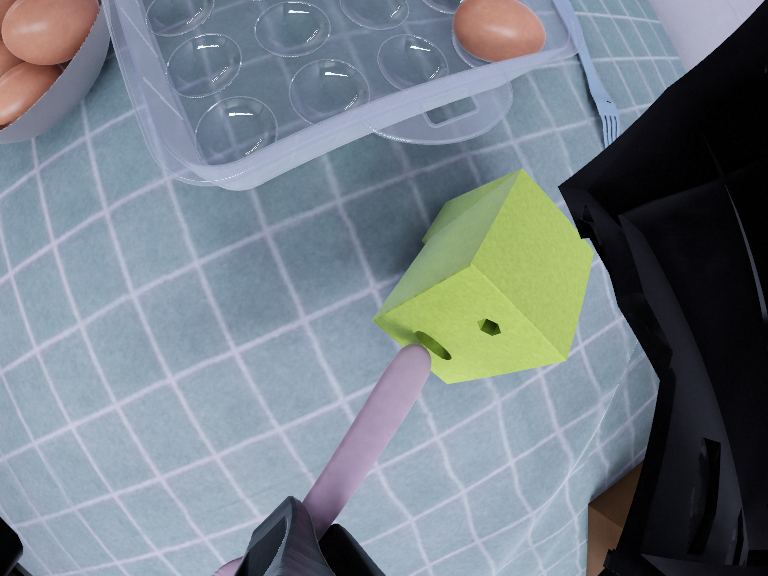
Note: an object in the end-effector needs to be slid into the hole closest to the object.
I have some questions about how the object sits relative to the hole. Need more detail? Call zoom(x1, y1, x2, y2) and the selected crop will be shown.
zoom(270, 300, 470, 500)
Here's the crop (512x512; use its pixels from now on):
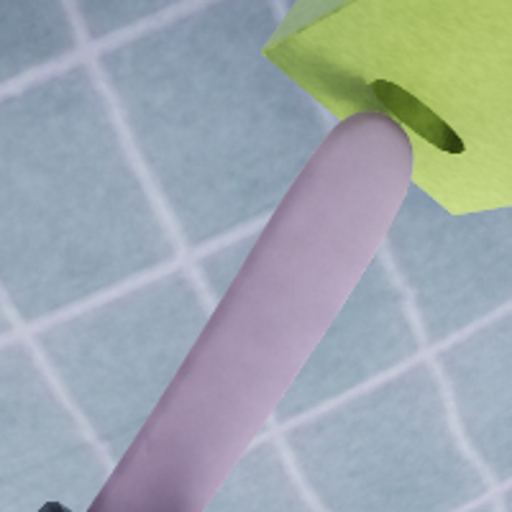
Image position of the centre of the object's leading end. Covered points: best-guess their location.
(393, 120)
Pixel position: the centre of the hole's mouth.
(418, 117)
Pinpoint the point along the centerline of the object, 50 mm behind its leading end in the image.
(213, 398)
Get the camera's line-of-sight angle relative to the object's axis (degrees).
64°
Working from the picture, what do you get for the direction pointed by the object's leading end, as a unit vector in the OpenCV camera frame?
[0.52, -0.69, 0.50]
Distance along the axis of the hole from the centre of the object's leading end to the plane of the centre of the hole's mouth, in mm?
2.6 mm
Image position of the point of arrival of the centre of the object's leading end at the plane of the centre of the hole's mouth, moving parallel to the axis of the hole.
(400, 108)
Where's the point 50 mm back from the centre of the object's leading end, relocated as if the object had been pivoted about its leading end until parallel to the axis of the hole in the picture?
(218, 400)
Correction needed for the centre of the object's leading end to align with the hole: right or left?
right
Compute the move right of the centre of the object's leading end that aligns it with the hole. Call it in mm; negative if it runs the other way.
3.1
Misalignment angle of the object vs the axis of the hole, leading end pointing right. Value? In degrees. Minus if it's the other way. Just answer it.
1
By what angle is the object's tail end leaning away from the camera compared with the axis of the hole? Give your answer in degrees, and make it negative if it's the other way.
0
